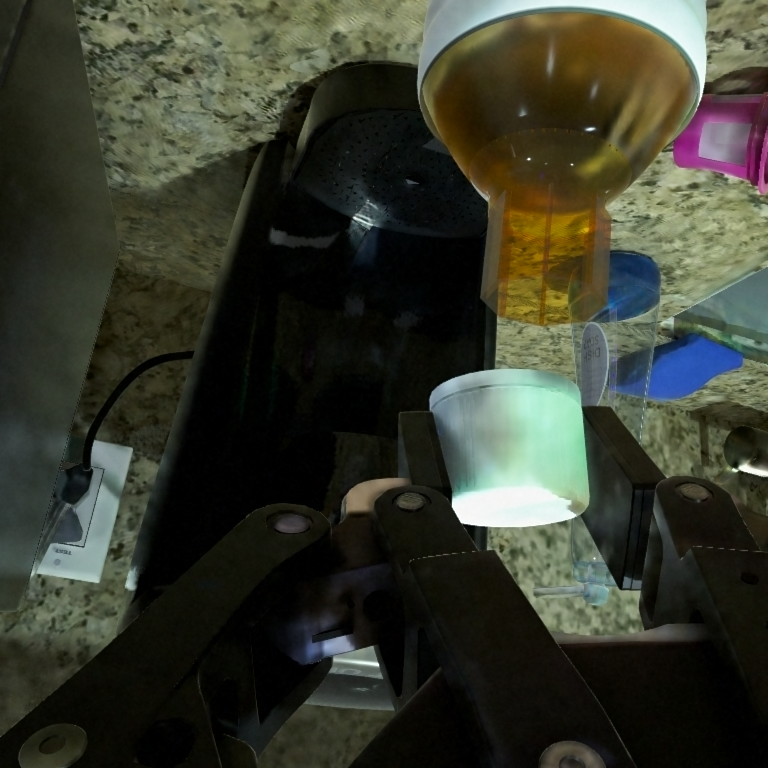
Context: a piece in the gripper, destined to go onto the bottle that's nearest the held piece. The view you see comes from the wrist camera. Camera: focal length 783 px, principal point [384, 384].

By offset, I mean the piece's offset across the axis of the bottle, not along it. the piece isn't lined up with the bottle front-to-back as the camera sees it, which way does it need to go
forward, toward the camera
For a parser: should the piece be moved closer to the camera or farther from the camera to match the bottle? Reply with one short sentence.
It should be moved closer to the camera.
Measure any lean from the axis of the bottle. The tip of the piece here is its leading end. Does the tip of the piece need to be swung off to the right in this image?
Yes.
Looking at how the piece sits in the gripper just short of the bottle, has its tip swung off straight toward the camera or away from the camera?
Its tip has swung 4° away from the camera.
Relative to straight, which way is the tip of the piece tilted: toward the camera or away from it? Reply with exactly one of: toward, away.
away
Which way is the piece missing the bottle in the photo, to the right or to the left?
It's missing it to the left.
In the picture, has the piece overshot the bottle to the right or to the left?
It has overshot to the left.
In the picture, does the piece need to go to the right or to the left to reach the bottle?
It needs to go to the right.
